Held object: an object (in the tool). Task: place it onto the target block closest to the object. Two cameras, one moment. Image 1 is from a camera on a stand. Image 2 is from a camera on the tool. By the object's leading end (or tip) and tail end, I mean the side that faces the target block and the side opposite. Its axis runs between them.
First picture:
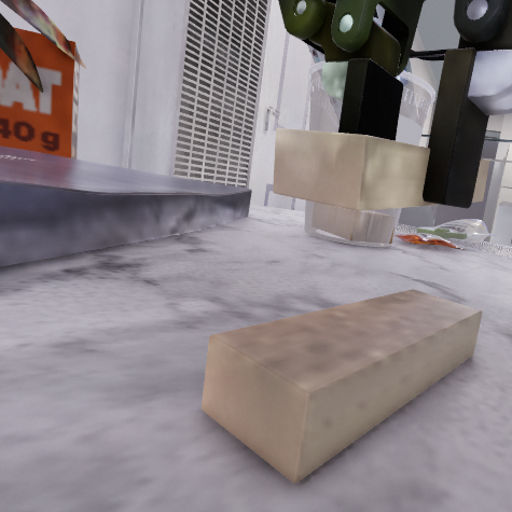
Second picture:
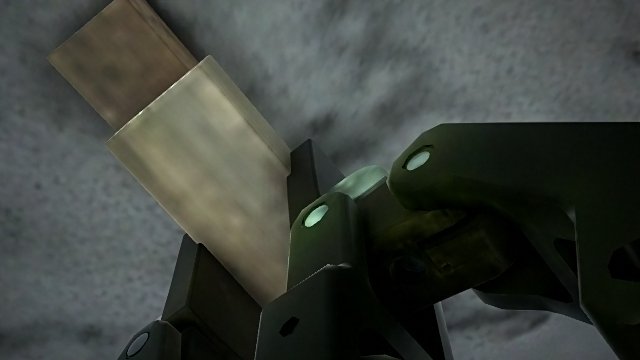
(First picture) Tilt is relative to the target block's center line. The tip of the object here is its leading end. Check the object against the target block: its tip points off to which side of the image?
Right
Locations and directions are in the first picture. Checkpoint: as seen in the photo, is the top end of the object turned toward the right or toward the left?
left
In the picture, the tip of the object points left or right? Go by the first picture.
right
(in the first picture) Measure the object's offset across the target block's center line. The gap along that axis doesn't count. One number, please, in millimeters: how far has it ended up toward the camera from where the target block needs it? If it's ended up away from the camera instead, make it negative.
-24.2 mm
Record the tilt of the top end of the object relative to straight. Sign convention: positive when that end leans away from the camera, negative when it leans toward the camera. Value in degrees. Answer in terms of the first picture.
-5°
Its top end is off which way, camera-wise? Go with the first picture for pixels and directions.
Toward the camera.
